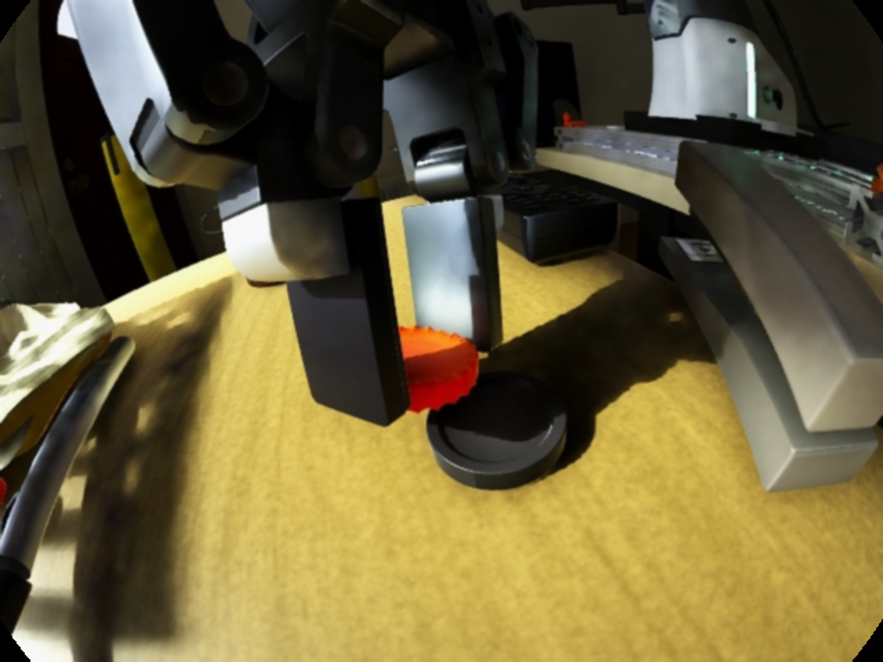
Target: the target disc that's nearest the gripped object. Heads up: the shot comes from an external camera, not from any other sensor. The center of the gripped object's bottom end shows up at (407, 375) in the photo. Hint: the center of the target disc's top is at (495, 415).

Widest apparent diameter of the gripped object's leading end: 139 px
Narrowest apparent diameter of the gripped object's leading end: 69 px
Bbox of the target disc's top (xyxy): [426, 370, 567, 473]
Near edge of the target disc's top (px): (513, 471)
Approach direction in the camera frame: [0.16, 0.83, 0.53]
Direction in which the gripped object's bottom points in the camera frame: [0.01, 0.93, 0.38]
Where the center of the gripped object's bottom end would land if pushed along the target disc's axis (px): (415, 402)
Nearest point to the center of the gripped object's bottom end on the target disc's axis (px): (493, 387)
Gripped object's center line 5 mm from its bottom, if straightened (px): (403, 358)

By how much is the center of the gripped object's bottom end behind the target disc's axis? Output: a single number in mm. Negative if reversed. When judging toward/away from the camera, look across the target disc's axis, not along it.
+10

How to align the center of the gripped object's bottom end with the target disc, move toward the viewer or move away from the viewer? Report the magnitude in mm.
10 mm toward

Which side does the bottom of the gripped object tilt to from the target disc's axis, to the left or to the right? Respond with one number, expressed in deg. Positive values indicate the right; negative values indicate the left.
-10

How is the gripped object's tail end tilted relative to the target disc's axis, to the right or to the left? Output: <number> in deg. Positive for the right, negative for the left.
+10

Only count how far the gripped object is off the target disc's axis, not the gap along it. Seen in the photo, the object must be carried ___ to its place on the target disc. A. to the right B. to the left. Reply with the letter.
A

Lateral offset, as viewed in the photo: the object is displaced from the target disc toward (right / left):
Left

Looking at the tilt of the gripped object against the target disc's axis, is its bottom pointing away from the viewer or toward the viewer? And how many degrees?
9° toward

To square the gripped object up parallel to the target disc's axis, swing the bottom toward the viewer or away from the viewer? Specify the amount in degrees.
9° away
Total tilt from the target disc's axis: 13°
